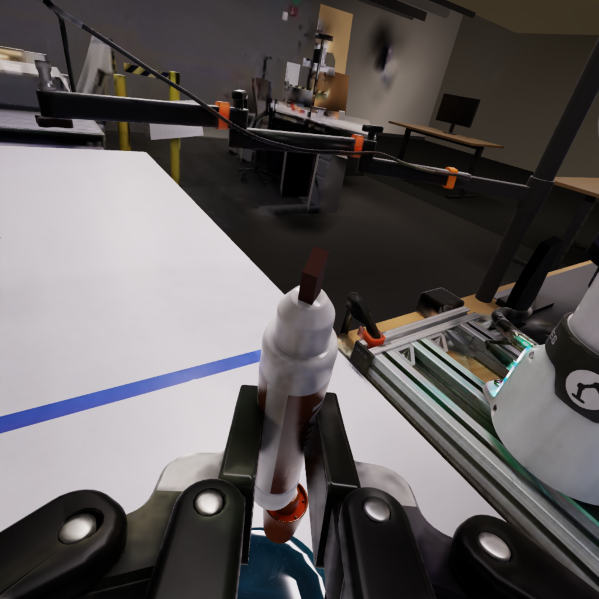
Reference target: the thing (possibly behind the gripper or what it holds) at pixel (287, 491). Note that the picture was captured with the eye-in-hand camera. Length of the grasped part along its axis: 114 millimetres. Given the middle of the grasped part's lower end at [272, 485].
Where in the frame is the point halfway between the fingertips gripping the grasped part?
[284, 419]
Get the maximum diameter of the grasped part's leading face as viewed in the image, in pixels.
49 px
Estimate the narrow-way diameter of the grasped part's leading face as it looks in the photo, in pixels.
46 px
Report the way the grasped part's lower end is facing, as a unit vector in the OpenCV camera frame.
[-0.12, 0.71, 0.69]
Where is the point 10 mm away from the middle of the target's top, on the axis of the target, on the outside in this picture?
[291, 477]
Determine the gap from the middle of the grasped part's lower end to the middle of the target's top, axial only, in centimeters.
0.74 cm
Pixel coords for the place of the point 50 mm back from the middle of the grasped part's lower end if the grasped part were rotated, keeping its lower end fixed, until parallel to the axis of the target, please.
[291, 396]
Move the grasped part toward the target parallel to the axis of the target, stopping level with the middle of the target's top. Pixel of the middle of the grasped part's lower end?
[270, 495]
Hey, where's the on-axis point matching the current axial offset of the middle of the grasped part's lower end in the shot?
[290, 481]
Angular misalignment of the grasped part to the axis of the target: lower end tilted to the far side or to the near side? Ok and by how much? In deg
Far side, 12.5°
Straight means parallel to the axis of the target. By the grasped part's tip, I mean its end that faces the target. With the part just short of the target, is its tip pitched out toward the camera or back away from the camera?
Back away from the camera
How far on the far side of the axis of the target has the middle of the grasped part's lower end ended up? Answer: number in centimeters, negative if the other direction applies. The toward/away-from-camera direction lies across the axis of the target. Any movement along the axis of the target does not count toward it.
-0.35
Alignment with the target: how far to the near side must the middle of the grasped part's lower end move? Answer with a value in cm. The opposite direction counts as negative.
-0.35
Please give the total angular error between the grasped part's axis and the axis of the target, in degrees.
12.5°
